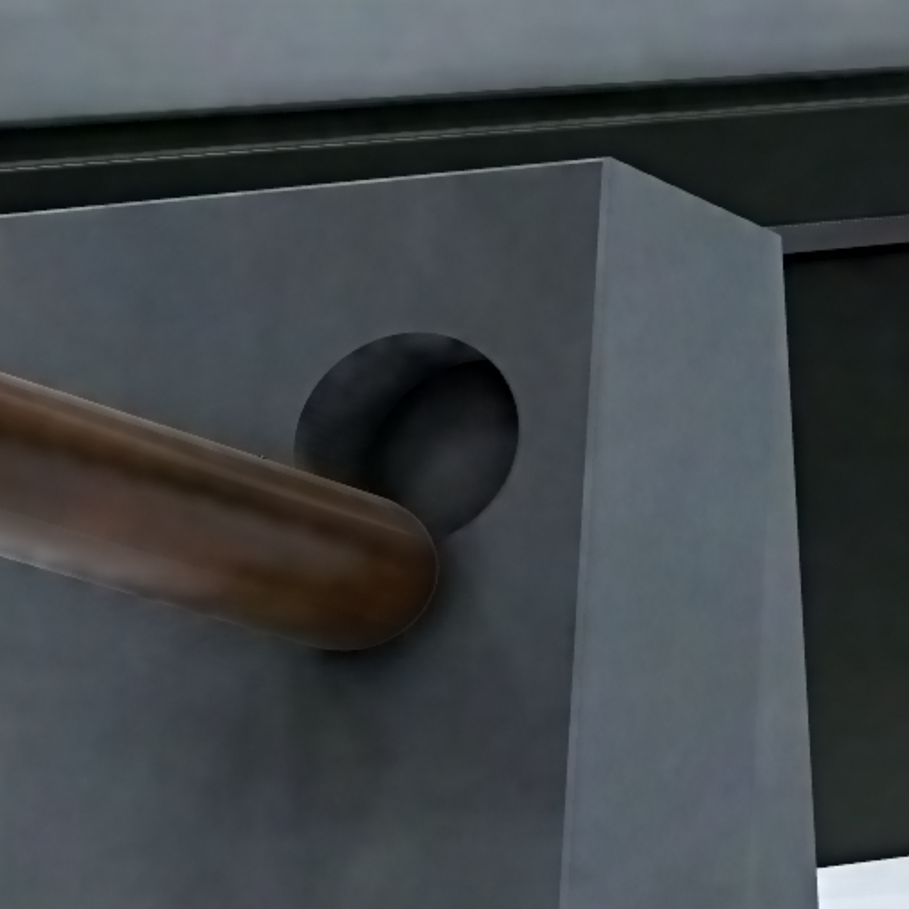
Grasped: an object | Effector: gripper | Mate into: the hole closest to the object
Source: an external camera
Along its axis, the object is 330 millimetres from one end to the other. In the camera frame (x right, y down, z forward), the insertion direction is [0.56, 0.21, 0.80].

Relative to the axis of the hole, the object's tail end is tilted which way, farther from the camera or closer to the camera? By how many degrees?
1° closer

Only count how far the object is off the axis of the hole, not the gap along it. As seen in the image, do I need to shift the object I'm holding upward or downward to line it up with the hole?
upward

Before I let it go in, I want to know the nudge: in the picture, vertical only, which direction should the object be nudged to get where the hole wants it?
Up
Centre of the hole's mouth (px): (404, 439)
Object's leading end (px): (363, 576)
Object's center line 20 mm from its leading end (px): (221, 533)
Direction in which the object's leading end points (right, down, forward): [0.55, 0.20, 0.81]
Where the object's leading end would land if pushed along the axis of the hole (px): (372, 579)
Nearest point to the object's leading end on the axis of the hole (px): (395, 436)
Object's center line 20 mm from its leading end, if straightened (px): (218, 531)
